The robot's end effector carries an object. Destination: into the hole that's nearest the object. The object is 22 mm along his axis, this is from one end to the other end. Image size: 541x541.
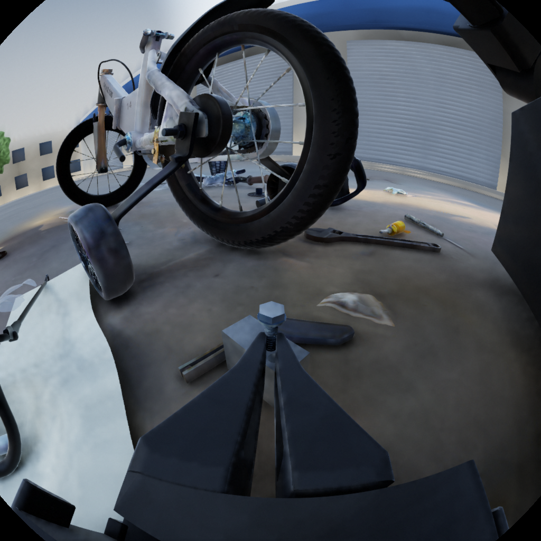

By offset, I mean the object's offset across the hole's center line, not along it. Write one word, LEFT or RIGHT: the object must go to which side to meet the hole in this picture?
RIGHT
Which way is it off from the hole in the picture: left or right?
Left
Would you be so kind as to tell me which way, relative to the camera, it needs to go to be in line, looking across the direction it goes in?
Away from the camera
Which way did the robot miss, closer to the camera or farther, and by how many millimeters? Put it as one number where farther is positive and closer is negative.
-8.1 mm
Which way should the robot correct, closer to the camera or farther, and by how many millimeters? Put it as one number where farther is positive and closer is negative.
+8.1 mm
